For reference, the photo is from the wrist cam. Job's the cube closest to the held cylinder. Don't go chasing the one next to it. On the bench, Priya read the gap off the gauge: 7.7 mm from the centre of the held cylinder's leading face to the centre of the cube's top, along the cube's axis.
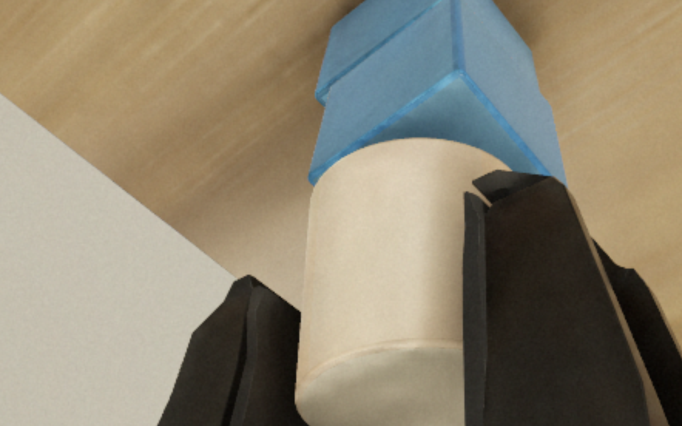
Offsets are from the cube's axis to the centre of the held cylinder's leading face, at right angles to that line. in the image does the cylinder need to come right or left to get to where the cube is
right

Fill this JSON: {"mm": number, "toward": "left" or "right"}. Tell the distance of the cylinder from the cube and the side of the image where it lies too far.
{"mm": 3.0, "toward": "left"}

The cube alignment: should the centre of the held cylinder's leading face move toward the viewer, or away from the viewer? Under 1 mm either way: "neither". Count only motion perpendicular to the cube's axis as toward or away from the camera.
Away

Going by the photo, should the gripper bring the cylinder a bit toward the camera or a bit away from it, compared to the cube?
A bit away from the camera, 2.4 mm.

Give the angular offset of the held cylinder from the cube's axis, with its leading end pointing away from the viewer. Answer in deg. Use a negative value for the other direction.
-14
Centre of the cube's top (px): (440, 191)
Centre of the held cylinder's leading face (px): (418, 209)
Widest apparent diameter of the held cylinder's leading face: 216 px
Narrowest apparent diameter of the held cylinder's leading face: 134 px
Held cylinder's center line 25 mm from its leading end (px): (422, 376)
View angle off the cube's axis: 36°
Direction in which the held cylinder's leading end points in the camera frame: [-0.03, -0.78, 0.63]
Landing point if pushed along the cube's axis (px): (420, 177)
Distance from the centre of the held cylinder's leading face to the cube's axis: 3.8 mm
